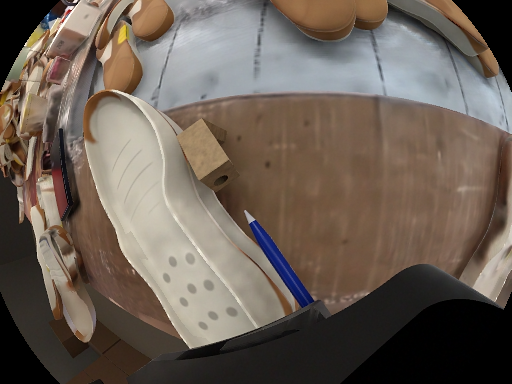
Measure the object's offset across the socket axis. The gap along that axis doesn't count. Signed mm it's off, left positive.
-2.5 mm
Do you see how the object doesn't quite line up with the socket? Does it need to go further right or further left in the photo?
It needs to go further left.
